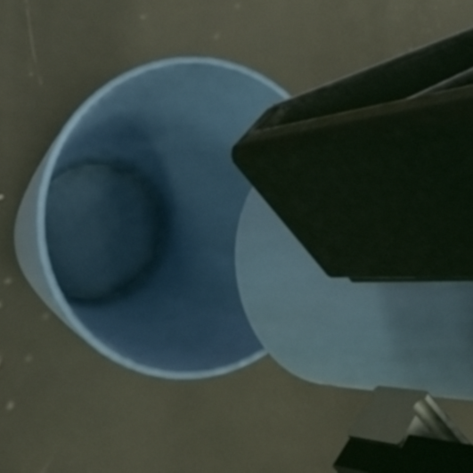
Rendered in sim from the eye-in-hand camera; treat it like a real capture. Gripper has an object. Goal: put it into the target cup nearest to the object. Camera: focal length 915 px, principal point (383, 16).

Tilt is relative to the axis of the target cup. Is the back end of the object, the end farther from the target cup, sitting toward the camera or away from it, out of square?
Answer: Away from it
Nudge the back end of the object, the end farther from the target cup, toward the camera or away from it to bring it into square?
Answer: Toward the camera
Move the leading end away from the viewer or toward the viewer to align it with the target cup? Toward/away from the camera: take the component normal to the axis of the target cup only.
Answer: toward
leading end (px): (325, 262)
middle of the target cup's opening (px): (202, 210)
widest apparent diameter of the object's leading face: 236 px
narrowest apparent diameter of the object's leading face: 169 px
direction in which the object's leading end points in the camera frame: [-0.71, 0.31, 0.63]
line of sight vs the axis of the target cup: 20 degrees
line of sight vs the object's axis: 43 degrees
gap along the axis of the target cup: 38.5 mm
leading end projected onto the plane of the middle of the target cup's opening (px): (262, 264)
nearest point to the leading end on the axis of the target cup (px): (257, 200)
